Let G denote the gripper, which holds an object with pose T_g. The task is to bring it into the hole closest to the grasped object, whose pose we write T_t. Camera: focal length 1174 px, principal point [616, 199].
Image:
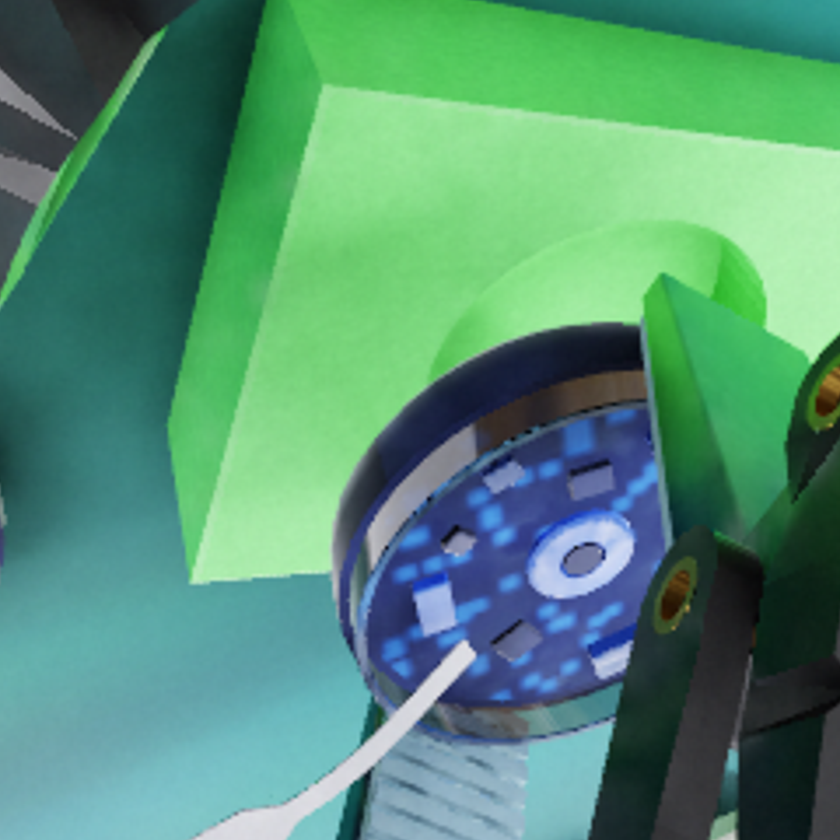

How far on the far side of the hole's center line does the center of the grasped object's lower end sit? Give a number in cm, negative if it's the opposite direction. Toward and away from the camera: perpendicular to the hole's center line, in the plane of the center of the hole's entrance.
-2.24
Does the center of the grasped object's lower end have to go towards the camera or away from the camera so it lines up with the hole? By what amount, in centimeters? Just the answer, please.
2.24 cm away
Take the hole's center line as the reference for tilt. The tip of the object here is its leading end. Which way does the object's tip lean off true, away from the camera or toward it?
Away
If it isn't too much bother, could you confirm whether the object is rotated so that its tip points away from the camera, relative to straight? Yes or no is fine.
Yes
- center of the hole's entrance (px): [603, 369]
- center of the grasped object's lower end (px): [548, 481]
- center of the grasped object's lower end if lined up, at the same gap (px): [679, 506]
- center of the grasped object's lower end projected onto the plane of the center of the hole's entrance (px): [481, 335]
